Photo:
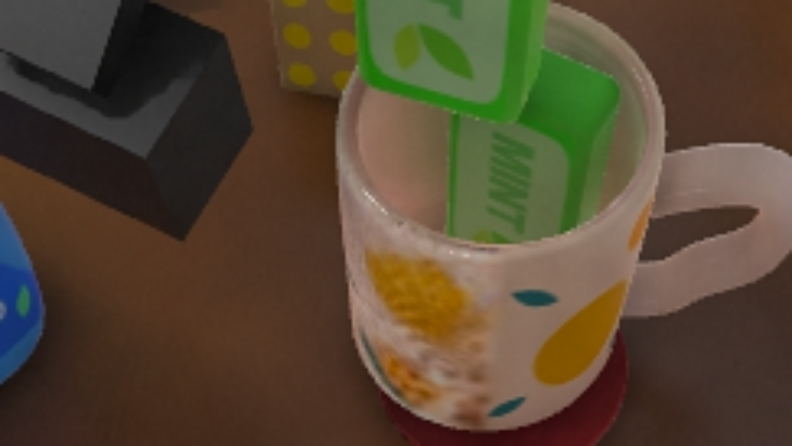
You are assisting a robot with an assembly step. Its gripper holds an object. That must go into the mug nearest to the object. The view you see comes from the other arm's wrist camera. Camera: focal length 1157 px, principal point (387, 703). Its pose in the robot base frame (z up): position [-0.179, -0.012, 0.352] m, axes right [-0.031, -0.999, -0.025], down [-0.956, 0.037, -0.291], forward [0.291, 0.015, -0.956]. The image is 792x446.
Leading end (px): (448, 81)
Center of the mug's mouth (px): (501, 118)
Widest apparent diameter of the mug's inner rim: 297 px
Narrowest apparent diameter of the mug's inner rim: 239 px
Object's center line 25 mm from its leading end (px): (451, 5)
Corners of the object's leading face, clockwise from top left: (390, 32), (534, 72), (509, 132), (363, 89)
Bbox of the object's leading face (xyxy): [363, 32, 534, 132]
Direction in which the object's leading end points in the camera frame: [0.03, 0.28, 0.96]
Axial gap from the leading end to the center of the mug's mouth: 5.4 mm
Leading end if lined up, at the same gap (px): (502, 103)
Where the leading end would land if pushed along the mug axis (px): (448, 96)
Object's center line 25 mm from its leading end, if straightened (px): (451, 4)
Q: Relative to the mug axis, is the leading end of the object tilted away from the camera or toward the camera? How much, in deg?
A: Away, 1°
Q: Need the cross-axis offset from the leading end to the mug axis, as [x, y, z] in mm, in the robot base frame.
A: [-8.7, -14.7, 0.0]
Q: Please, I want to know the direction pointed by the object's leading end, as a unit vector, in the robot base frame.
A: [0.02, 0.00, -1.00]
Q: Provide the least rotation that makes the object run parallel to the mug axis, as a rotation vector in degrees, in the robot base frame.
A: [0, 1, 0]
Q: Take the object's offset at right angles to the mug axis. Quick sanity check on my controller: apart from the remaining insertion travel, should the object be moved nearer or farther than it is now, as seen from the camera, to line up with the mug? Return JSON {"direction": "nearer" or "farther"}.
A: {"direction": "nearer"}
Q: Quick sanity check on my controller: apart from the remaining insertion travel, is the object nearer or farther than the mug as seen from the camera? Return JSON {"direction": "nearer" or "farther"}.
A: {"direction": "farther"}
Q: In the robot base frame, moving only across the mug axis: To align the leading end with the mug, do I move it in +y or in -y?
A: -y
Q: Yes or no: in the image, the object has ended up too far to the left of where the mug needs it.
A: Yes
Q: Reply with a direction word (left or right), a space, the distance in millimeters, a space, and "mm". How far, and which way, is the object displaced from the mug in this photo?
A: left 15.5 mm
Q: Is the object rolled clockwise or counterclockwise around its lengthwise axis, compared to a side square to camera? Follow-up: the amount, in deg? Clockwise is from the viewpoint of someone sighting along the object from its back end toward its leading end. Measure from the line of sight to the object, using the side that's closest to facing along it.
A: Clockwise, 19°
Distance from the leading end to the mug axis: 17.1 mm
